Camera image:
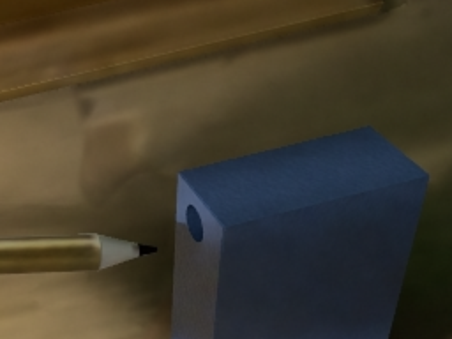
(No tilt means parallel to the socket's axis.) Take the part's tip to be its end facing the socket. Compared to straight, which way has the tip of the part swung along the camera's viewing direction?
Toward the camera
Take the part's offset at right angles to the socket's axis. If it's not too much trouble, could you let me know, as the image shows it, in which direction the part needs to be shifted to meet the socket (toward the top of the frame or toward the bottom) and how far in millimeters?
Toward the top of the frame, 3.8 mm
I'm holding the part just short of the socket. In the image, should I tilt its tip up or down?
Up
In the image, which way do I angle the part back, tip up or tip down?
Tip up
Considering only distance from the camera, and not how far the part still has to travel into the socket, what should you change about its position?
Move it farther from the camera
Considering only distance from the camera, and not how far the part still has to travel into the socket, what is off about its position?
It is too close to the camera
